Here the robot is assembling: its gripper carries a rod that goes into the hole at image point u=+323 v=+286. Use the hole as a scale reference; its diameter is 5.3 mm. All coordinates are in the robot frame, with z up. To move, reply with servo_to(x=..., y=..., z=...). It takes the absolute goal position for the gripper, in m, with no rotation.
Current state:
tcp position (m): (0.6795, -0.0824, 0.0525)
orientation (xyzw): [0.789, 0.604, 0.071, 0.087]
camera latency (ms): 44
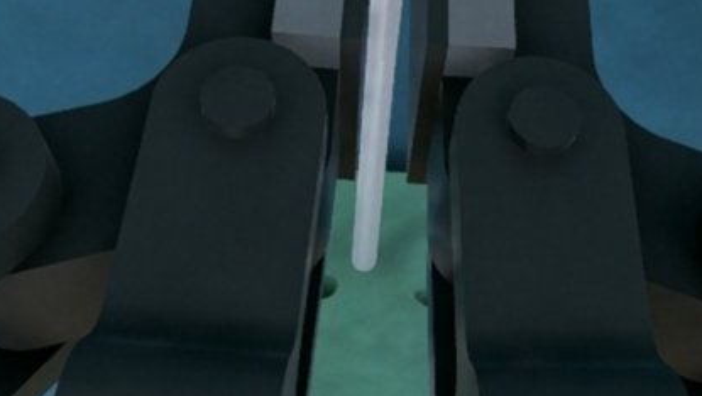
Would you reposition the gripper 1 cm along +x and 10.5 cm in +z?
servo_to(x=0.6895, y=-0.0824, z=0.1575)
